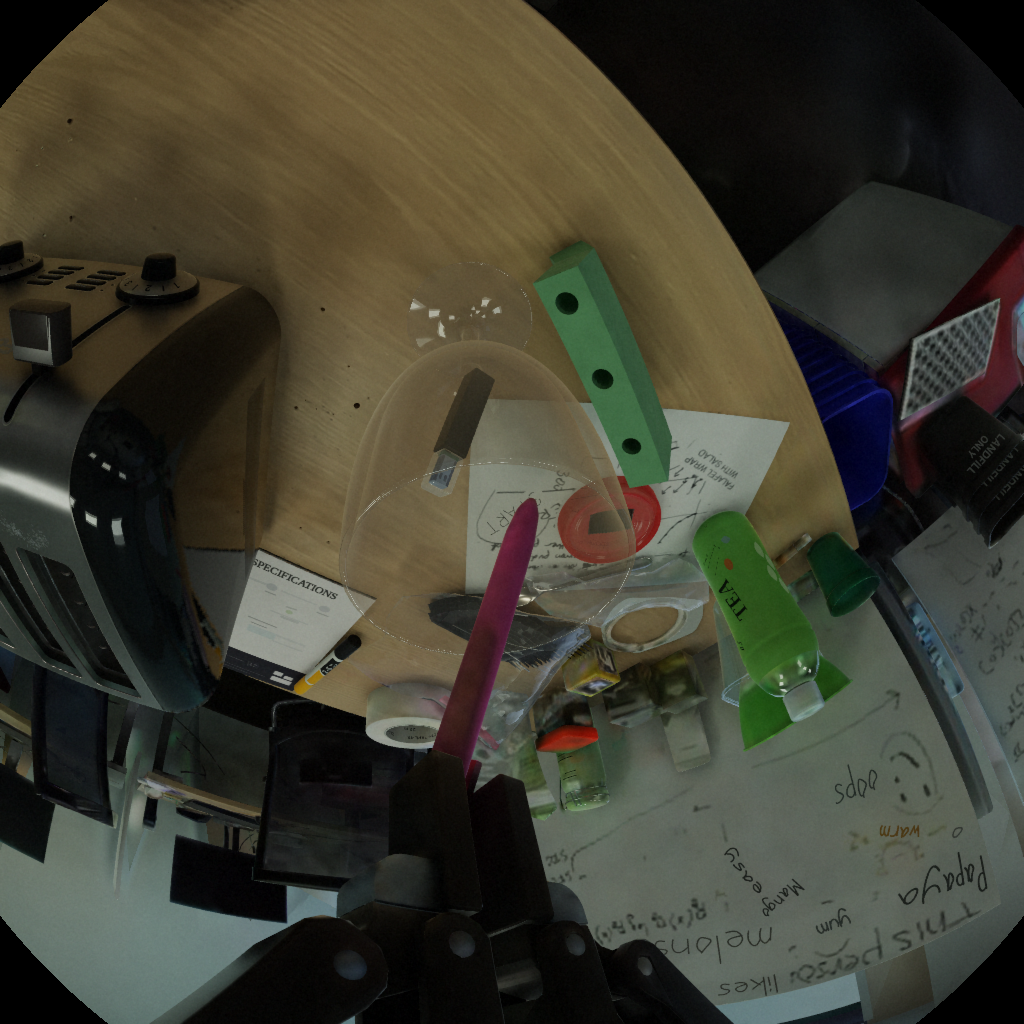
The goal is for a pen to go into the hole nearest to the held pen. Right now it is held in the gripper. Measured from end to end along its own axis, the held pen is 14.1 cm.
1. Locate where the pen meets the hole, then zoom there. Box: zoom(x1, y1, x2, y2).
zoom(360, 260, 730, 630)
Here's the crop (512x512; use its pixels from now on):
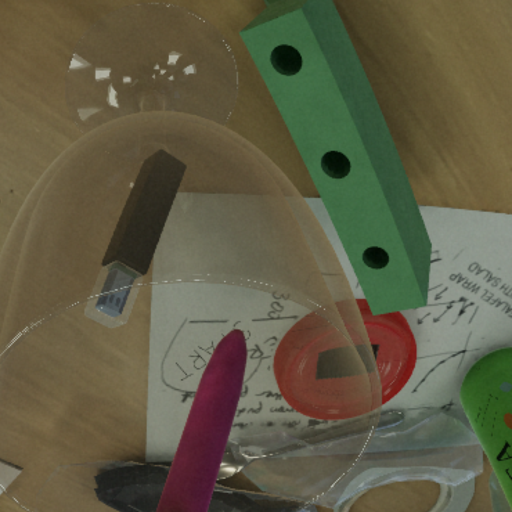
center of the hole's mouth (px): (335, 165)
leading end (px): (238, 331)
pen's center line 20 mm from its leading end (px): (219, 393)
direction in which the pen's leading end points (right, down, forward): [0.25, -0.73, 0.64]
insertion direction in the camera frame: [0.32, -0.68, 0.66]
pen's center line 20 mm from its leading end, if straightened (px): (213, 389)
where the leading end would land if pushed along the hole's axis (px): (315, 151)

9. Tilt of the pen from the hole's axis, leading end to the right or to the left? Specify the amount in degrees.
5 deg left

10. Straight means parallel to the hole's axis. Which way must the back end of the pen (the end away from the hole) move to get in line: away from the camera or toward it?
Toward it

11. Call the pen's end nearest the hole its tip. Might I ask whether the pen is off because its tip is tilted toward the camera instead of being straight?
Yes

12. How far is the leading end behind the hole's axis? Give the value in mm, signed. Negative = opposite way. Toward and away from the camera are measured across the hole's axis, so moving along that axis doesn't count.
-2.1

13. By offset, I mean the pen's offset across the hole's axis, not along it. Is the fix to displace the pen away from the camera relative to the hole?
Yes
